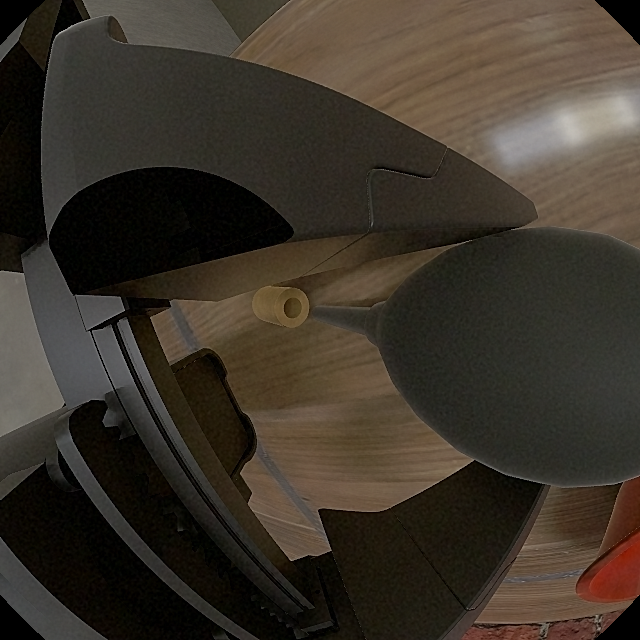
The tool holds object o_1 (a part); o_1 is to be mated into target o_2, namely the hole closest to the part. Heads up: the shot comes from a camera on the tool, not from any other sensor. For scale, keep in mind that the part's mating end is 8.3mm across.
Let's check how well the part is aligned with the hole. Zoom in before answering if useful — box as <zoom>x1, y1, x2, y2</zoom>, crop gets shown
<zoom>270, 260, 380, 370</zoom>
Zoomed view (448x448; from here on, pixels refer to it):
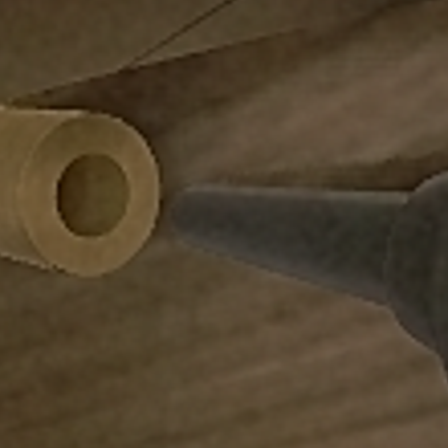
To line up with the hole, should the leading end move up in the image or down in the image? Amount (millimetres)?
up, 0.2 mm
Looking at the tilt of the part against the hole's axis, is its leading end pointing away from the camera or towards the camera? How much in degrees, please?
away, 3 degrees
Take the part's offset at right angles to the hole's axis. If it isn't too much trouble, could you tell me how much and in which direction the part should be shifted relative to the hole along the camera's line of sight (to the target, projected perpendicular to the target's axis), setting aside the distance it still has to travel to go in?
5.5 mm toward the camera
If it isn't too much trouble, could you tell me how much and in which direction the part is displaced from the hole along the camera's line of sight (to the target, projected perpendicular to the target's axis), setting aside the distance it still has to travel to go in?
5.5 mm away from the camera
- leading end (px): (193, 214)
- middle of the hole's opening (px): (92, 195)
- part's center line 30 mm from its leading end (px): (384, 245)
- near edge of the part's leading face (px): (166, 210)
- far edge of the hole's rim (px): (128, 201)
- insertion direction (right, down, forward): [-0.59, -0.12, 0.80]
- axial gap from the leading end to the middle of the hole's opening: 11.6 mm
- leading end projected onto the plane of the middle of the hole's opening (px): (133, 204)
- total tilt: 4 degrees
